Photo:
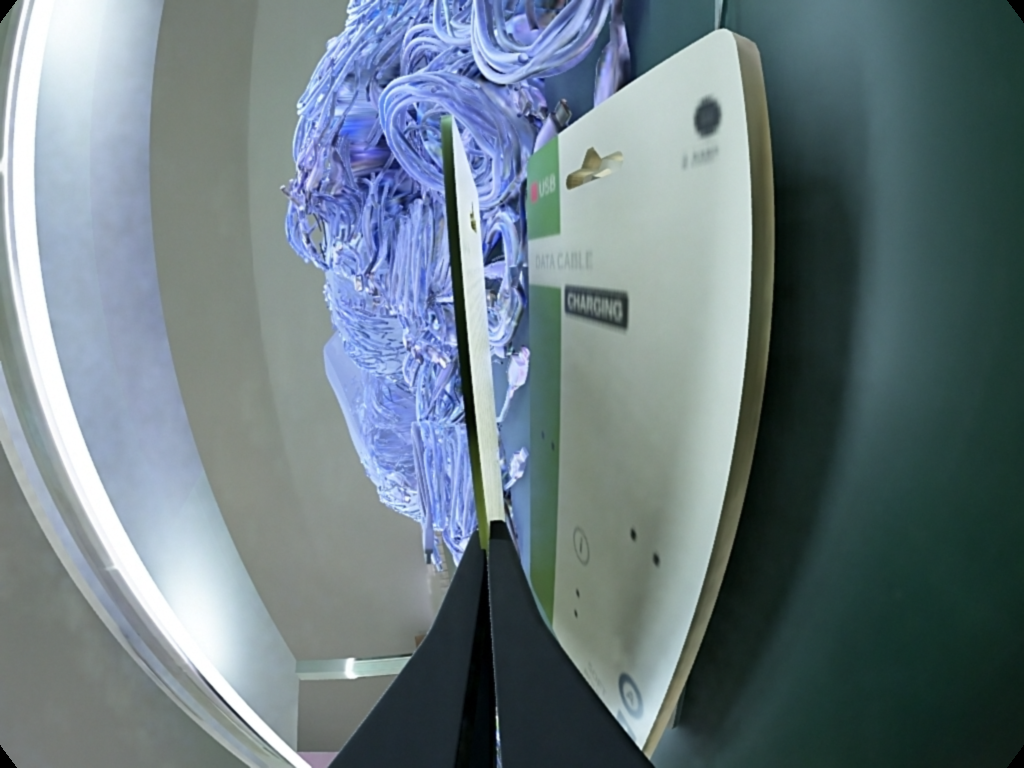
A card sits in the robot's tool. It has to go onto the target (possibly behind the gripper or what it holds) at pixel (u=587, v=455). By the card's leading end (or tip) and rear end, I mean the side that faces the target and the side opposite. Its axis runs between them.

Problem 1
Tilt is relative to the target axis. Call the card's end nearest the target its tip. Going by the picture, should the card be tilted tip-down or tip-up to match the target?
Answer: tip-up

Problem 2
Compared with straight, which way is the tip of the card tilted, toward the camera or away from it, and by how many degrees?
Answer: Toward the camera, 13°

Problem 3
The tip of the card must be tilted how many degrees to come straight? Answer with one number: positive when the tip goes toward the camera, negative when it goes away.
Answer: -13°

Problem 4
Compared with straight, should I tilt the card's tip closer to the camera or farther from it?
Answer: Farther from the camera.

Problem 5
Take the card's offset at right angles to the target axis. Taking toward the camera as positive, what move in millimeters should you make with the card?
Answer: 29 mm

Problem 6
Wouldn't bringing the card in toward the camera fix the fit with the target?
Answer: Yes
